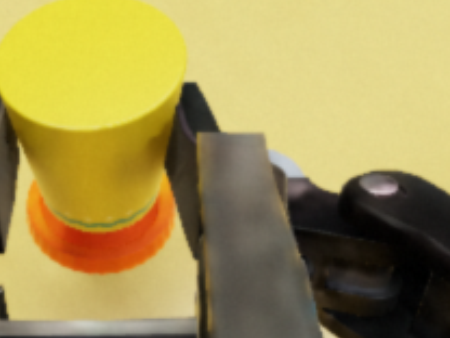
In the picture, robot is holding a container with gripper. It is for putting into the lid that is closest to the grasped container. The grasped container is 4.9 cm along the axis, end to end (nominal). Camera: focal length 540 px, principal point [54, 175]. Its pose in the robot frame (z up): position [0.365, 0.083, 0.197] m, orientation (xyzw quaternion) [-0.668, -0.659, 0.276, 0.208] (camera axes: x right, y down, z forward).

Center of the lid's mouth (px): [99, 196]
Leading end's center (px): [99, 180]
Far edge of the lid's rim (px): [97, 152]
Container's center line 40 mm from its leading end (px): [90, 83]
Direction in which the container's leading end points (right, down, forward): [0.12, 0.56, 0.82]
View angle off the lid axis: 38°
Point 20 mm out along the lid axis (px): [97, 155]
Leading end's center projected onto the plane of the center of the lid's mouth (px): [101, 218]
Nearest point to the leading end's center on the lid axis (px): [97, 158]
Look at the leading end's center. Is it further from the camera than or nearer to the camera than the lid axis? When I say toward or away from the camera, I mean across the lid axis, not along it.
Nearer
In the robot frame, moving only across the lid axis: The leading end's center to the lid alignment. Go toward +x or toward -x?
-x
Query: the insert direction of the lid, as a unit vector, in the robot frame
[0.00, 0.00, -1.00]
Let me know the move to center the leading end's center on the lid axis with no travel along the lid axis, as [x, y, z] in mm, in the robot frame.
[-8.7, -0.4, 0.0]
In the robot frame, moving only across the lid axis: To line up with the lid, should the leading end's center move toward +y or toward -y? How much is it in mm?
-y, 0.4 mm
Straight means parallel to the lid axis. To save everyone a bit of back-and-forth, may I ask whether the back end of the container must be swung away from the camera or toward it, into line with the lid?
Away
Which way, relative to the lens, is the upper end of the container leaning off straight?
Toward the lens
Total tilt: 6°
